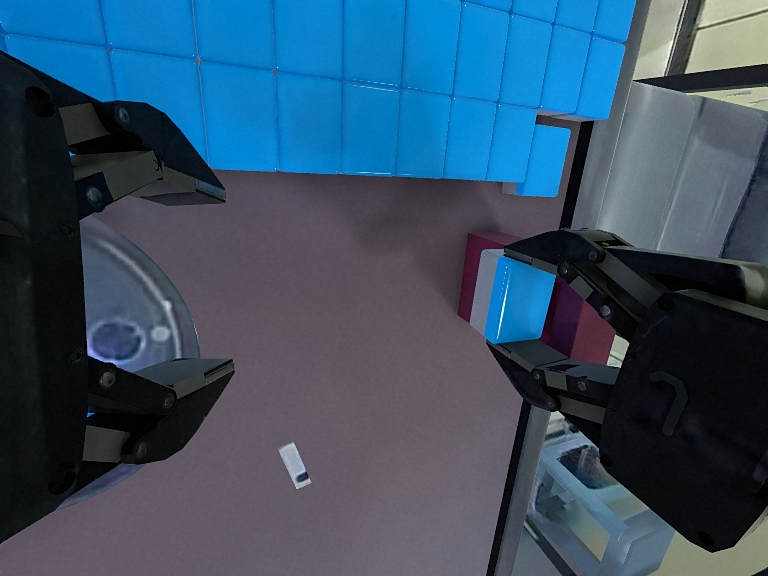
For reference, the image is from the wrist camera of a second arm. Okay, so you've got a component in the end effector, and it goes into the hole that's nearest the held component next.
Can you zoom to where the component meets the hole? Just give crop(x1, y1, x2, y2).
crop(410, 170, 690, 450)
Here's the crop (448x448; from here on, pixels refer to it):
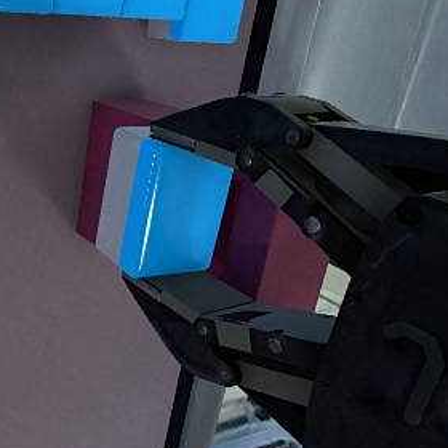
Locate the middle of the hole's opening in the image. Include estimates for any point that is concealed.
(201, 230)
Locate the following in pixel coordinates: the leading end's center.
(201, 196)
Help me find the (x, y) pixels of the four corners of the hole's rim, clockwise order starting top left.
(188, 160), (242, 181), (215, 303), (167, 272)
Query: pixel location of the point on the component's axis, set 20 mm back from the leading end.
(158, 199)
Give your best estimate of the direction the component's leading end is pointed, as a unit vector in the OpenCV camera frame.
[0.95, -0.05, 0.32]
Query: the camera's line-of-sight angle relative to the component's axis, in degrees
49
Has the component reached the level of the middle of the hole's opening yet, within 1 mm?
No
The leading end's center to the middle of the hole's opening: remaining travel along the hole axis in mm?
9.3 mm
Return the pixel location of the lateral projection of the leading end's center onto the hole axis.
(184, 233)
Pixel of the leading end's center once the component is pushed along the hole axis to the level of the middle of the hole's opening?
(218, 194)
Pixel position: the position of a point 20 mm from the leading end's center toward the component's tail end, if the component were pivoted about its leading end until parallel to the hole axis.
(160, 201)
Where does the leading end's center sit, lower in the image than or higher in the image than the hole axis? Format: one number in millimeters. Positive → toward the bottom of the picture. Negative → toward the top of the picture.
-13.7
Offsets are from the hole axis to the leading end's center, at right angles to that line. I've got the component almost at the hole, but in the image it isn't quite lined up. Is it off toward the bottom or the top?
top
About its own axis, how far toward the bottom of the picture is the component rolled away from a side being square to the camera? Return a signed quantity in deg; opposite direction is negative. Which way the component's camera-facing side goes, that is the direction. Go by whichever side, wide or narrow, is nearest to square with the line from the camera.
24
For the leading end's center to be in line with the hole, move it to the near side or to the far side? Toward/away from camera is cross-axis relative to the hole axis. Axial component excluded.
Far side
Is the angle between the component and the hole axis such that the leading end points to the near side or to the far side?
Near side
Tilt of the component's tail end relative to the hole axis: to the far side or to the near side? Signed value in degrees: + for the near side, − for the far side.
-3
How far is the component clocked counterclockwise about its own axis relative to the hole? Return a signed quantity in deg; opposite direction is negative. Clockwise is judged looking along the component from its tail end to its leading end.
-2
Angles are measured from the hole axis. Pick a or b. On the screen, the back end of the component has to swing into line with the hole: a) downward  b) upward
a
